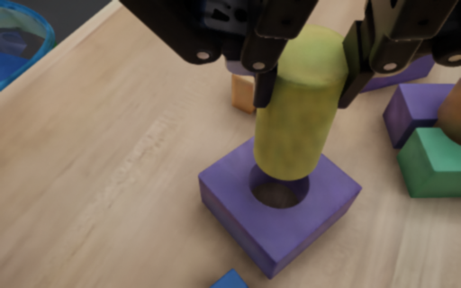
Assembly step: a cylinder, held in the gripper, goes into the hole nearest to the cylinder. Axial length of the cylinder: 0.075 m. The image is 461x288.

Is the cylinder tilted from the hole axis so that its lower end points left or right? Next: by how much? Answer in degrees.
0°
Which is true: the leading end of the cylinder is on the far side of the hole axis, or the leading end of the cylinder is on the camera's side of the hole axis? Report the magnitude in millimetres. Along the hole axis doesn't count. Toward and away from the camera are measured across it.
far side, 4.0 mm
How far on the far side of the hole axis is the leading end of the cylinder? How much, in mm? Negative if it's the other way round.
4.0
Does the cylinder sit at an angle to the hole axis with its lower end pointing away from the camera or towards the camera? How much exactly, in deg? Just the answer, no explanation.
away, 1°
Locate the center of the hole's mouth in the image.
(278, 180)
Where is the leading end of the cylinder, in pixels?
(285, 152)
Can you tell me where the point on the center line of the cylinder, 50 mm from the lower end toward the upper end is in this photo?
(298, 94)
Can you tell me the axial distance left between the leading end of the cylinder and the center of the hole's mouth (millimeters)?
27.0 mm
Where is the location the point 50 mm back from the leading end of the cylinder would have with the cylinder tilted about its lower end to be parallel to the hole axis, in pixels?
(299, 92)
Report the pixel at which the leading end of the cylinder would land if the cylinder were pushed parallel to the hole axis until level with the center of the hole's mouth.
(280, 175)
